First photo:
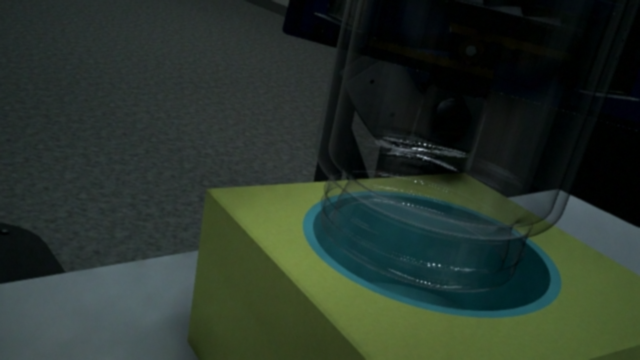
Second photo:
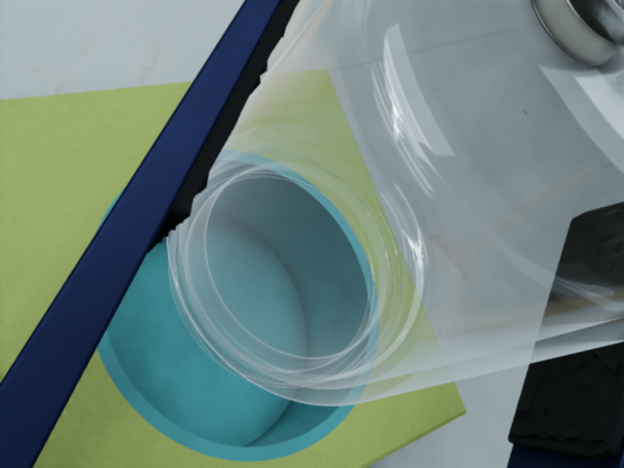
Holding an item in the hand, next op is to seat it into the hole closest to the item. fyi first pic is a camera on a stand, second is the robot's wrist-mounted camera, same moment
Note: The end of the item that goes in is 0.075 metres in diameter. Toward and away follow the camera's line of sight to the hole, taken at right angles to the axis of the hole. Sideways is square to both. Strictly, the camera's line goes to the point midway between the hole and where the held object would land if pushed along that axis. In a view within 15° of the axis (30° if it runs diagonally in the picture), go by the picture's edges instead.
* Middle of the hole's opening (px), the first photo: (430,244)
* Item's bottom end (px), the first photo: (416,242)
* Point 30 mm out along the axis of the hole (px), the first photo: (452,157)
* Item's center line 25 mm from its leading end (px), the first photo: (438,167)
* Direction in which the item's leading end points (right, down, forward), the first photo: [-0.22, 0.92, 0.34]
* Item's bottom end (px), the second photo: (279,272)
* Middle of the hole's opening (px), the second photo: (248,294)
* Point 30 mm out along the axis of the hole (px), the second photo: (305,260)
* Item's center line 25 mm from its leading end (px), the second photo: (323,243)
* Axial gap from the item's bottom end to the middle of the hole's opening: 3.3 mm
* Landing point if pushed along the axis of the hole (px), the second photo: (273,276)
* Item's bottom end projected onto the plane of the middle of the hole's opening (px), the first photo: (413,251)

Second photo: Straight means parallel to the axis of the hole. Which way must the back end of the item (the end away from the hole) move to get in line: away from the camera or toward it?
Away from the camera

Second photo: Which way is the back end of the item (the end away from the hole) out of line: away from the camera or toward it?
Toward it

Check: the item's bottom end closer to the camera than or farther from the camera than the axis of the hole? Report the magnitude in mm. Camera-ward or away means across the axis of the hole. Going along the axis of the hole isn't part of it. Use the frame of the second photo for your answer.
9.4 mm farther

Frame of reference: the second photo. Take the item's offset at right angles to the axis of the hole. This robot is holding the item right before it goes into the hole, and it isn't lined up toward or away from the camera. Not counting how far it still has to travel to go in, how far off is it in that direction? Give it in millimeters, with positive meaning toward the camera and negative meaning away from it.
-9.4 mm

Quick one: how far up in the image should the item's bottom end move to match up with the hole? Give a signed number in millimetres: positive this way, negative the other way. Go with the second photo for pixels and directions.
-0.8
